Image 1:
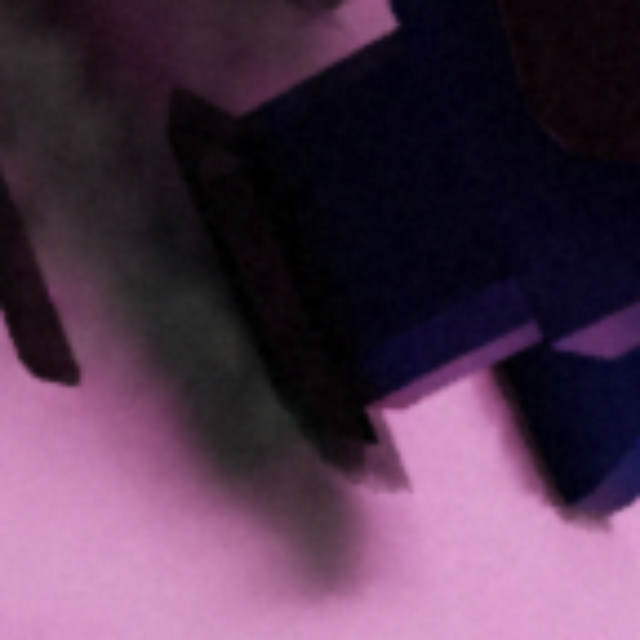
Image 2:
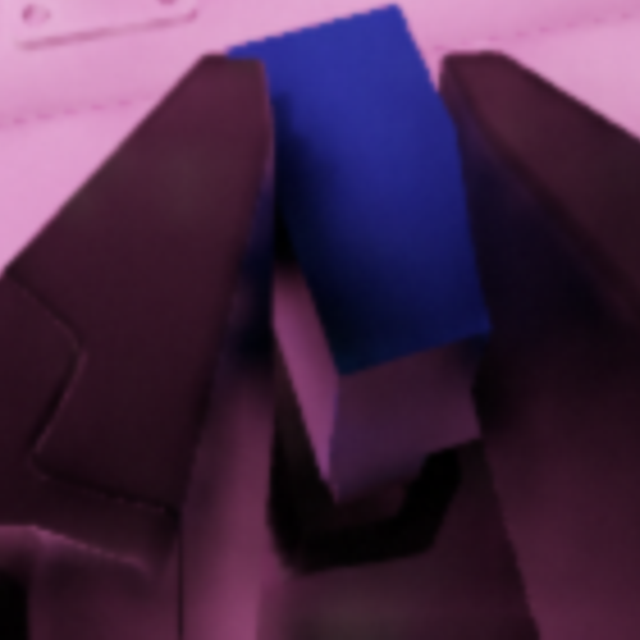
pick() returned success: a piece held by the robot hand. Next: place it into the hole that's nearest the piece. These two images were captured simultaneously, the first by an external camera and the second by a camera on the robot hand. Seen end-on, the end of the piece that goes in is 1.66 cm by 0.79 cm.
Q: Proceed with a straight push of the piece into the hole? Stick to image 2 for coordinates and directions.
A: Not yet. Twist the piece 5.2° clockwise, as seen from its tail end. Then guide it straight in.
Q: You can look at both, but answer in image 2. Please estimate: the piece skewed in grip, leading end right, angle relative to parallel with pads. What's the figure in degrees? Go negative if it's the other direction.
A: 0.0
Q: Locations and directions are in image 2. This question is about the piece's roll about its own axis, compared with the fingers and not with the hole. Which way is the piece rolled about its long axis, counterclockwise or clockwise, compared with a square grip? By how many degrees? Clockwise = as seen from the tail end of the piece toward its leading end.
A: Counterclockwise, 16.0°
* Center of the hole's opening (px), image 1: (279, 283)
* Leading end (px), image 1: (311, 265)
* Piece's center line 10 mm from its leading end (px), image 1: (477, 175)
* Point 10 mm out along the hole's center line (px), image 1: (441, 192)
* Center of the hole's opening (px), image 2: (337, 381)
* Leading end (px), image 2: (348, 363)
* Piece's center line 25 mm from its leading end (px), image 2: (369, 185)
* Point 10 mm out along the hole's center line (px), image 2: (346, 320)
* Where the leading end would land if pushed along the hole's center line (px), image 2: (345, 376)
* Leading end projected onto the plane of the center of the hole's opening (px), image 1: (275, 285)
